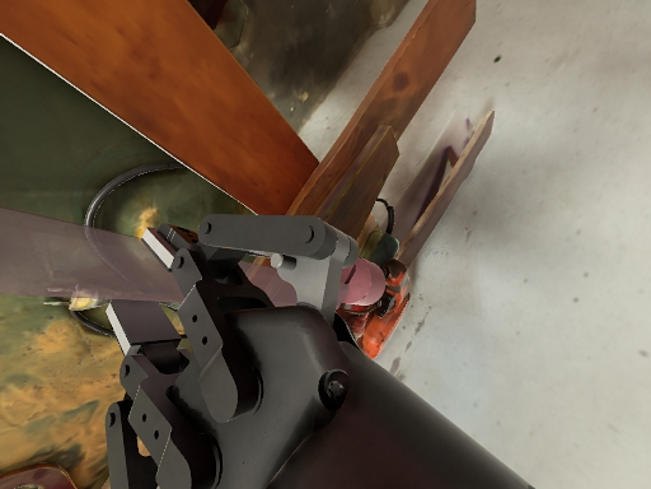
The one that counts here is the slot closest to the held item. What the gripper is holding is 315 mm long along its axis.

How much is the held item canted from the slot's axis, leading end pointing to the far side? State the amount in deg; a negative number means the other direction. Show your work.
If it were straight, the held item would be seen about 29° from end-on
It's seen about 29° from end-on
Its rear end leans 29 - 29 = 0°
Answer: 0

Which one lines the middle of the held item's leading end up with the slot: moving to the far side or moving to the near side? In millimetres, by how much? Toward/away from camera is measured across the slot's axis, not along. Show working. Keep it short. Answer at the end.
Leading end at [343, 297], slot at [349, 278]
Gap along the axis ≈ 0.8 mm
Pushed straight in, it lands at [343, 297]
Its miss has a component of 1.9 px to the far side
Scale that way ≈ 0.71 px/mm
Offset = 1.9 / 0.71 = 2.7 mm
Answer: Near side, 2.7 mm
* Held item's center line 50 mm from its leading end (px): [321, 294]
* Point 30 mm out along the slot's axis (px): [336, 275]
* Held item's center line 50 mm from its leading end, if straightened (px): [320, 294]
